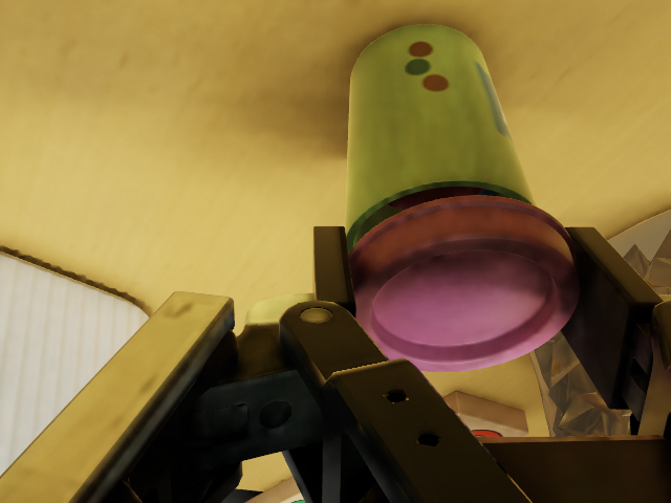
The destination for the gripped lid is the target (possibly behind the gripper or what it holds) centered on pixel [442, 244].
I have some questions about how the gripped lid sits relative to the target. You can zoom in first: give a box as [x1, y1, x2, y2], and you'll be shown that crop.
[310, 10, 660, 360]
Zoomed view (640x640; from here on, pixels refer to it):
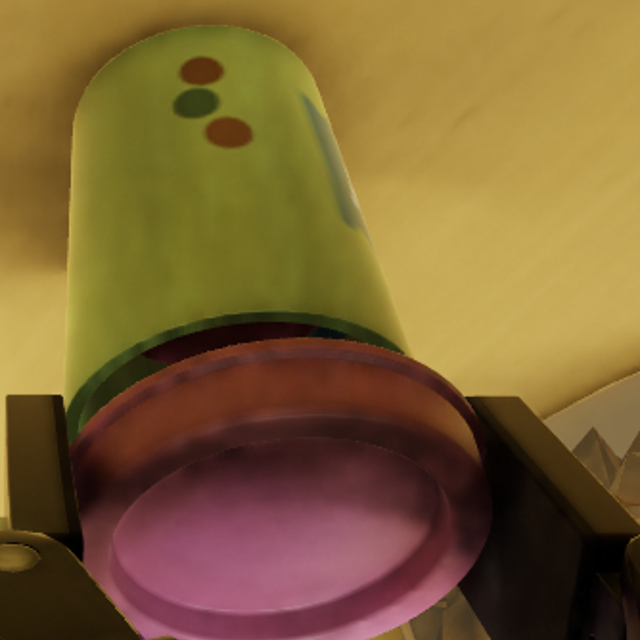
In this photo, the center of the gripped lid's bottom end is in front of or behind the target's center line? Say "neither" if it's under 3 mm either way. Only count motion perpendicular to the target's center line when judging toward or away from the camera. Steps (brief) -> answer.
Leading end at (267, 486), target at (241, 427)
Gap along the axis ≈ 13.1 mm
Pushed straight on, it lands at (252, 395)
Its miss has a component of 30.4 px toward the viewer
Scale that way ≈ 4.7 px/mm
Offset = 30.4 / 4.7 = 6.5 mm
Answer: in front
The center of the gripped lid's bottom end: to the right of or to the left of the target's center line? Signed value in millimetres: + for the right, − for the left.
2.0
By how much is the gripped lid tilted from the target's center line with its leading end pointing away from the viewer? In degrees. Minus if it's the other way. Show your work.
If it were straight, the gripped lid would be seen about 58° from end-on
It's seen about 52° from end-on
Its tail end leans 58 - 52 = 6° toward the viewer, so its leading end points away from the viewer
Answer: 6
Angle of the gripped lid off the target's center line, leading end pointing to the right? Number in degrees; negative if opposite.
-1
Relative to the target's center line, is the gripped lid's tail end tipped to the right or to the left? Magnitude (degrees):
right, 1°
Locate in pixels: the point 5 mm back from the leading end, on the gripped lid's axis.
(273, 520)
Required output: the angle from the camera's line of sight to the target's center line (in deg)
55°
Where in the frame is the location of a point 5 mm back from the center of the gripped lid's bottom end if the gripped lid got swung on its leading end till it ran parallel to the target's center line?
(273, 523)
